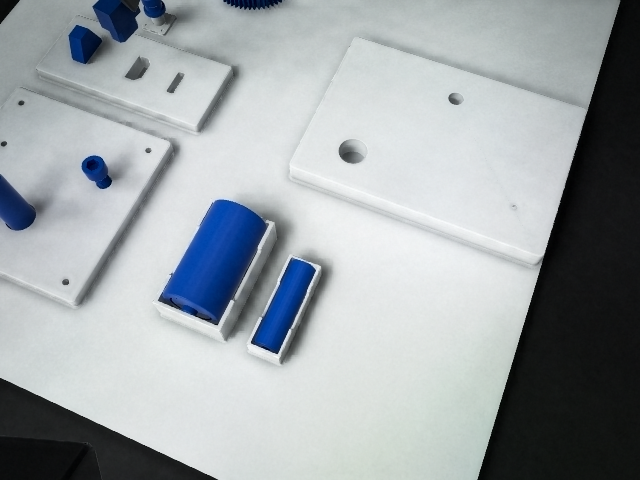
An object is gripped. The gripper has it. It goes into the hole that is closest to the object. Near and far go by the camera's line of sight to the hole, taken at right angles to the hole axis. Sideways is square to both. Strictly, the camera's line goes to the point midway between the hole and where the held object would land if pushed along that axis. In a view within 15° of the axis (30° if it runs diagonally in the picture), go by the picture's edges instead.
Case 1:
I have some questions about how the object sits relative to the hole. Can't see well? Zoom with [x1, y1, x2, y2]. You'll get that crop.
[60, 0, 180, 120]
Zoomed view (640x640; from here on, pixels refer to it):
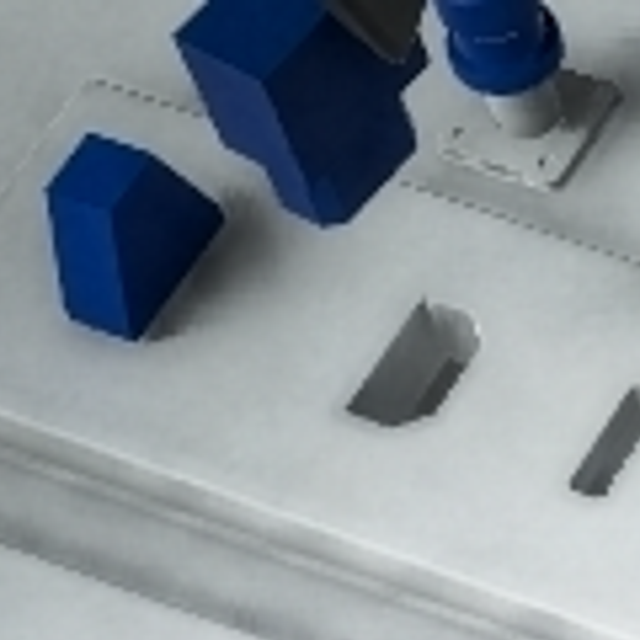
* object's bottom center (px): (355, 171)
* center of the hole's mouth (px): (420, 365)
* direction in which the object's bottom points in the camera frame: [0.01, 0.40, 0.91]
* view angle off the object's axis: 45 degrees
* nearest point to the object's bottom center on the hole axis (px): (346, 187)
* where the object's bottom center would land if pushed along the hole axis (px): (429, 350)
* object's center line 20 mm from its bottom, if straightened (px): (299, 34)

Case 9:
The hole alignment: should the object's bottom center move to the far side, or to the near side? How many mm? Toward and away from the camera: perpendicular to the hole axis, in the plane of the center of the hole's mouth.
near side, 1.8 mm

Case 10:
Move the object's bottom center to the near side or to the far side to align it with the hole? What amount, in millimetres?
near side, 1.8 mm

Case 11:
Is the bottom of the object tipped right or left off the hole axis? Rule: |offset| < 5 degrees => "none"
none

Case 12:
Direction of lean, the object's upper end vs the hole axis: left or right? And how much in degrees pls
0 degrees
